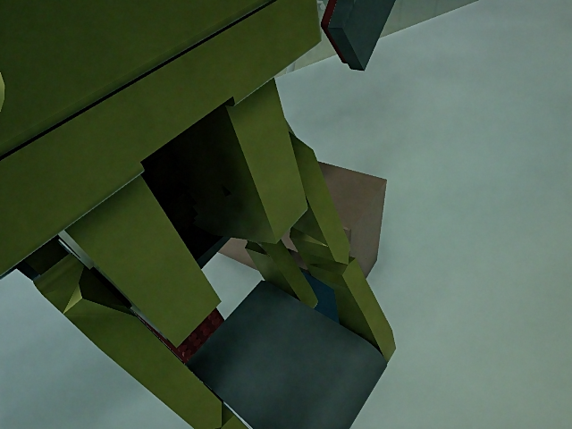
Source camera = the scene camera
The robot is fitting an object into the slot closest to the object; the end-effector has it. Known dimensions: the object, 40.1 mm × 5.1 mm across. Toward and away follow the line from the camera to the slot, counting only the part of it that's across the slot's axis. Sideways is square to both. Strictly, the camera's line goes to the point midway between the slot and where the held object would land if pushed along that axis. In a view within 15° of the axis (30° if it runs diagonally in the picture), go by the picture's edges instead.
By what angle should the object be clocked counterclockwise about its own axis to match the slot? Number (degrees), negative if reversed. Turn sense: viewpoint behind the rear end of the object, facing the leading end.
-7
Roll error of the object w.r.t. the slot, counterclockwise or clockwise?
Counterclockwise
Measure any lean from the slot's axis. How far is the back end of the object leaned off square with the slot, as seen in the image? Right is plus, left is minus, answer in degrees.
-3°
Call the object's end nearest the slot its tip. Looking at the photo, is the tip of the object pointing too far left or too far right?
It's pointing too far right.
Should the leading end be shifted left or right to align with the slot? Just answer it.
Left
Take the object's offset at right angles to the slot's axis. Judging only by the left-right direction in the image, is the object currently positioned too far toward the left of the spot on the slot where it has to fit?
No
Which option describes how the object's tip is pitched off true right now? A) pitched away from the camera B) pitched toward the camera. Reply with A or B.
B
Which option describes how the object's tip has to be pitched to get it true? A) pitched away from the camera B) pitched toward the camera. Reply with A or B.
A
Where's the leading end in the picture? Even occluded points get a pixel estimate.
(324, 283)
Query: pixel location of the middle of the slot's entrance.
(284, 253)
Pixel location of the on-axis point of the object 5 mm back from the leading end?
(317, 292)
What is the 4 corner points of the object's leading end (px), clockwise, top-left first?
(289, 262), (363, 300), (364, 307), (291, 269)
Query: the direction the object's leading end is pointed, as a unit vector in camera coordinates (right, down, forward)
[0.63, -0.62, 0.46]
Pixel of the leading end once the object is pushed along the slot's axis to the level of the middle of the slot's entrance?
(327, 278)
